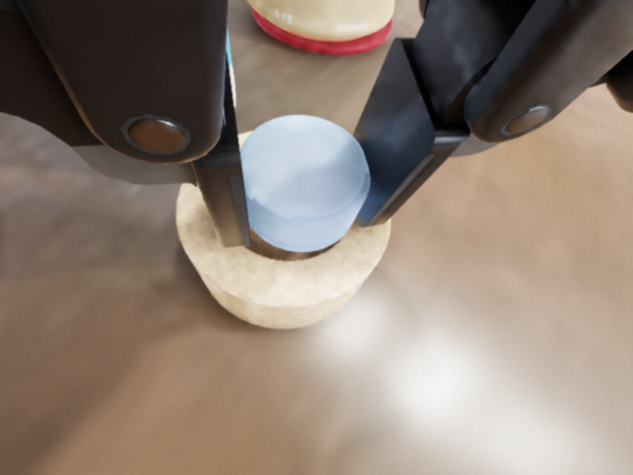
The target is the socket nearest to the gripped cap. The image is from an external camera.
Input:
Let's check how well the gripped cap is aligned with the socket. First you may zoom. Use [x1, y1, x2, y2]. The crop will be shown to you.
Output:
[140, 60, 400, 320]
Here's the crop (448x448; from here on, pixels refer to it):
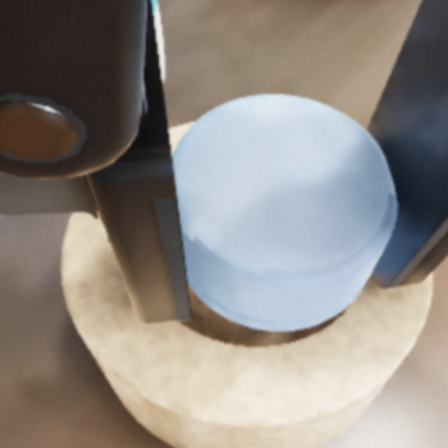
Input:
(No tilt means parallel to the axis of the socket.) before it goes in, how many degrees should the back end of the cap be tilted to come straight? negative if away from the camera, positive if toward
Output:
-5°
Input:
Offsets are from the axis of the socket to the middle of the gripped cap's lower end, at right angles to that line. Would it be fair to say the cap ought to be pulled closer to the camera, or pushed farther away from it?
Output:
pushed
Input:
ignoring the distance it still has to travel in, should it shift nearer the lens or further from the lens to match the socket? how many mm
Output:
further from the lens, 0.7 mm
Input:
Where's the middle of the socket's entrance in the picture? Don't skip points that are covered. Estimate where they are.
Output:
(256, 242)
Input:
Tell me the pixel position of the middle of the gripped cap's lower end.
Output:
(275, 240)
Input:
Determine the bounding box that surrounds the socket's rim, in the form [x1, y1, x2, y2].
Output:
[138, 158, 366, 346]
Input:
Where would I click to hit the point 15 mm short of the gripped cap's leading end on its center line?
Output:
(286, 181)
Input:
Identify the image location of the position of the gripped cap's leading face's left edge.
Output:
(175, 227)
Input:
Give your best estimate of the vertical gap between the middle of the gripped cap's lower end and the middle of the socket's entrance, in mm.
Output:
2.2 mm
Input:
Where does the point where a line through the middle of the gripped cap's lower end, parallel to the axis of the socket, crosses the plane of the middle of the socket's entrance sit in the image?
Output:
(274, 248)
